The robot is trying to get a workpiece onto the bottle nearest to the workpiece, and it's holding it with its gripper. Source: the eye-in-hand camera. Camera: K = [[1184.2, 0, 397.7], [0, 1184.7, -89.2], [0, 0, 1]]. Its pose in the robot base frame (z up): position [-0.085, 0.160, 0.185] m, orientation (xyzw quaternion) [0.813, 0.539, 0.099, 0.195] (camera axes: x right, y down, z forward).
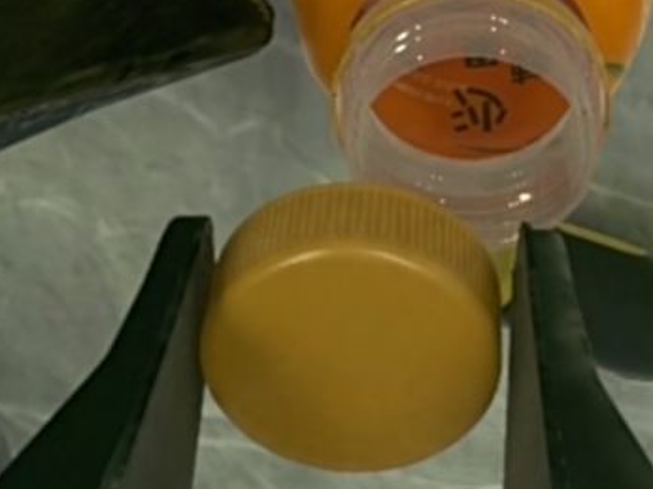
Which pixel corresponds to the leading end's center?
(356, 299)
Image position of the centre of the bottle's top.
(470, 155)
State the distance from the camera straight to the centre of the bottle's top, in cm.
16.5 cm
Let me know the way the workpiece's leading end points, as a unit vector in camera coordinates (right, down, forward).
[0.03, -0.41, 0.91]
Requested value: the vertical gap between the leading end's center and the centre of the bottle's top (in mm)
6
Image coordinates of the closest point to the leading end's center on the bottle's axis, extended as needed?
(470, 183)
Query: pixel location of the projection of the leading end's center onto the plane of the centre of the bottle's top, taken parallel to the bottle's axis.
(359, 268)
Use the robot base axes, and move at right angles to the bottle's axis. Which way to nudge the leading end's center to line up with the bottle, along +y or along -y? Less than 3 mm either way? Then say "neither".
+y
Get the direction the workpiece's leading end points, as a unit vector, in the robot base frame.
[0.01, -0.02, -1.00]
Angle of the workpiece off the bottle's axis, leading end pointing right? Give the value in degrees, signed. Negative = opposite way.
-1
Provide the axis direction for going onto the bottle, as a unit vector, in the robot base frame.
[0.00, 0.00, -1.00]
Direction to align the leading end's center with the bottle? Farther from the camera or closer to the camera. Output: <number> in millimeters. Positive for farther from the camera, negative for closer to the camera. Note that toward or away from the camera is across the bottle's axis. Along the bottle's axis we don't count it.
-21
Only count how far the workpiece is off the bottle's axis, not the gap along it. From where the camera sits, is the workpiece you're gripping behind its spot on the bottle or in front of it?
Behind
